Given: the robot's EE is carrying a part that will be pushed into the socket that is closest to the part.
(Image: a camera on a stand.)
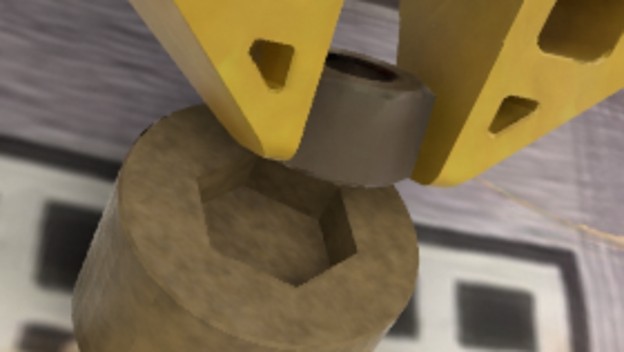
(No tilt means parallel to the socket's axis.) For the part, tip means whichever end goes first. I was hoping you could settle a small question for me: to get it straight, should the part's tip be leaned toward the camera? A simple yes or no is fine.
No
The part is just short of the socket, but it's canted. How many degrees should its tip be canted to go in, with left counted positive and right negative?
+13.9°
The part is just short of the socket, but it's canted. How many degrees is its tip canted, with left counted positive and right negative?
-13.9°
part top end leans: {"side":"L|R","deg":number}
{"side":"L","deg":13.9}
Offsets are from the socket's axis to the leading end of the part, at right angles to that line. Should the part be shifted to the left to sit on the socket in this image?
Yes
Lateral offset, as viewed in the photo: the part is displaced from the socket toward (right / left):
Right
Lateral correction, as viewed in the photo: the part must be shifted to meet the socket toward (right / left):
Left
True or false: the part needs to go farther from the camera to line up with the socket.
False
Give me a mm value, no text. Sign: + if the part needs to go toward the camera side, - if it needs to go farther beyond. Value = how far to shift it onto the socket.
8.3
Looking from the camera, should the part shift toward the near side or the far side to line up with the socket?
Near side
